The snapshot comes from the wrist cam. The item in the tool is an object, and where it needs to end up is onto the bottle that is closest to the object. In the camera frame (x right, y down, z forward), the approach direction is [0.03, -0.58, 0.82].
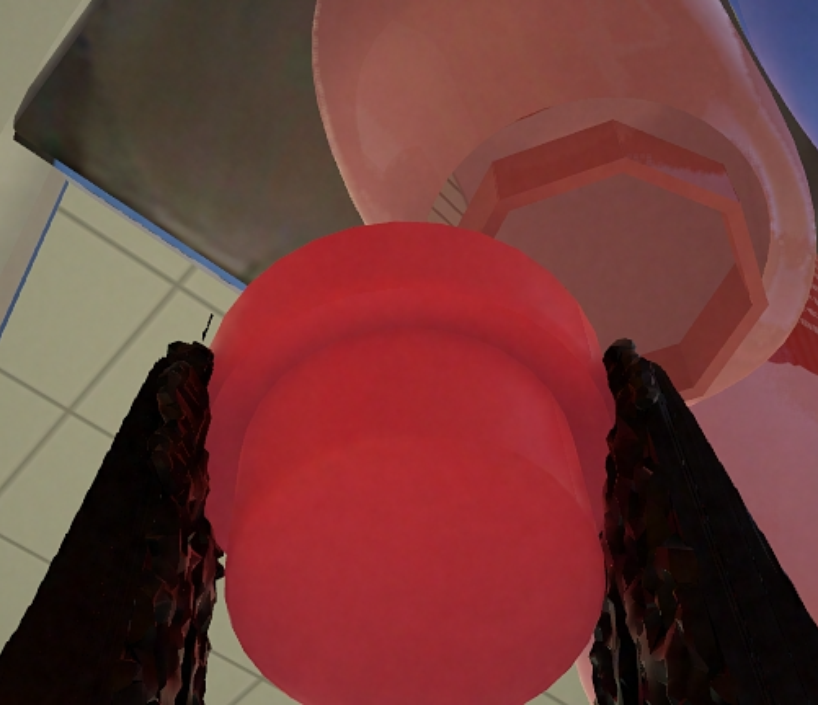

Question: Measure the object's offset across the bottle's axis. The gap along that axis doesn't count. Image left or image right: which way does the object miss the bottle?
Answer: Image left
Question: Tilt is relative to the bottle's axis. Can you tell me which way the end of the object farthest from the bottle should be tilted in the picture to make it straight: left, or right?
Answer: Left
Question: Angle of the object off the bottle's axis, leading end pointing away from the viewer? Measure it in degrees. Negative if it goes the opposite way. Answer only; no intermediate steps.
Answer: +6
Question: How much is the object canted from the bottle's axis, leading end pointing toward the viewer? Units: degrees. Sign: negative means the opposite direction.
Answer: -6
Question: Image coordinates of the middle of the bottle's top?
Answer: (604, 302)
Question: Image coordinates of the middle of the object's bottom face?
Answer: (403, 408)
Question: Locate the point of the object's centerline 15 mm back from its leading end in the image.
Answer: (408, 504)
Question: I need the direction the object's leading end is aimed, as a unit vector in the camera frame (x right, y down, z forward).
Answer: [0.02, -0.48, 0.88]
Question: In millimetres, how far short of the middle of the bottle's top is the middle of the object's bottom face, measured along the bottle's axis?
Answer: 12.5 mm
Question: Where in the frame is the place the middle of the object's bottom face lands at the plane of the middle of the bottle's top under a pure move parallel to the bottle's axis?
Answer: (400, 330)
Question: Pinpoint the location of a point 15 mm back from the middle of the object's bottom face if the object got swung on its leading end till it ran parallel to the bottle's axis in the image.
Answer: (406, 521)
